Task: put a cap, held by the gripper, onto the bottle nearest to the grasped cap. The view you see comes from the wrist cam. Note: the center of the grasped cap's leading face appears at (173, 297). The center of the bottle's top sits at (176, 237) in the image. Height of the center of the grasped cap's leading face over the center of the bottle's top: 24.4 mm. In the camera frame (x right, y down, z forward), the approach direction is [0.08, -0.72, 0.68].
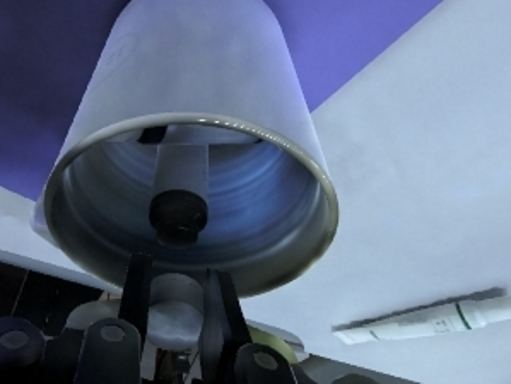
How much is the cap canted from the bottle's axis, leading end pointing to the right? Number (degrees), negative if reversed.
-1.4
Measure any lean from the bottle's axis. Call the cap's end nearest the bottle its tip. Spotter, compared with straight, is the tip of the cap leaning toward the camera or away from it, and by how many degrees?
Away from the camera, 21.0°
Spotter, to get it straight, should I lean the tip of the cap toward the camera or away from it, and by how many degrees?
Toward the camera, 21.0°
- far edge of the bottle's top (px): (175, 249)
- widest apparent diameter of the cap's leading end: 62 px
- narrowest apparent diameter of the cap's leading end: 48 px
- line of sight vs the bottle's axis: 53.3°
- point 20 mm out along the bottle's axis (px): (173, 283)
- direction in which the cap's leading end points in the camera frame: [0.04, -0.43, 0.90]
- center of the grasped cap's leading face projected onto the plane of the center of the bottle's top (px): (177, 240)
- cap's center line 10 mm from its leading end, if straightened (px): (171, 325)
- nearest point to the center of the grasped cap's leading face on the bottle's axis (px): (172, 295)
